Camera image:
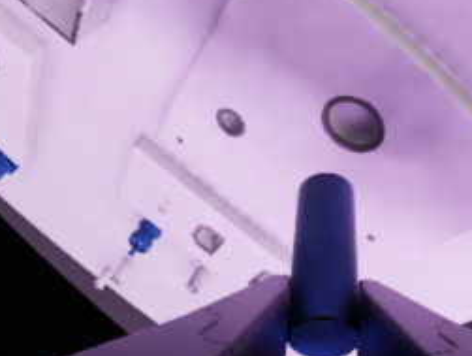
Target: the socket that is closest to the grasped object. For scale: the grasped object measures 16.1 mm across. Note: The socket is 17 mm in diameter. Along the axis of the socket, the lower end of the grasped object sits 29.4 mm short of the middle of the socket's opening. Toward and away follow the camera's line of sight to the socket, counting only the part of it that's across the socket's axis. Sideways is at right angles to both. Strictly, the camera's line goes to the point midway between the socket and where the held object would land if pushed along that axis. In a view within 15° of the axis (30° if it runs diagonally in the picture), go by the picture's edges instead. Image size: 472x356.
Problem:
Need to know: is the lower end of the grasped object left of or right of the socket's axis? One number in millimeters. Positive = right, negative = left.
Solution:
4.7
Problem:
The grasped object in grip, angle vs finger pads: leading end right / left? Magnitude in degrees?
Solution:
1 deg left
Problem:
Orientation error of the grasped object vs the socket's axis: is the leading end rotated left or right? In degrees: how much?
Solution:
18 deg left
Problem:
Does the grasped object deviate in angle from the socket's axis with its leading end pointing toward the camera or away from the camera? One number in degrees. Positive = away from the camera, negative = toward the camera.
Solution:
15
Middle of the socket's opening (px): [352, 124]
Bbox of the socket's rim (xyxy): [328, 101, 377, 146]
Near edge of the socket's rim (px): [363, 107]
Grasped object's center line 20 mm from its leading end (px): [325, 244]
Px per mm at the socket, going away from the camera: 2.3
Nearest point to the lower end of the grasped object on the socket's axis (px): [313, 183]
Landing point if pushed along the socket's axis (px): [363, 134]
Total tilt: 23 deg
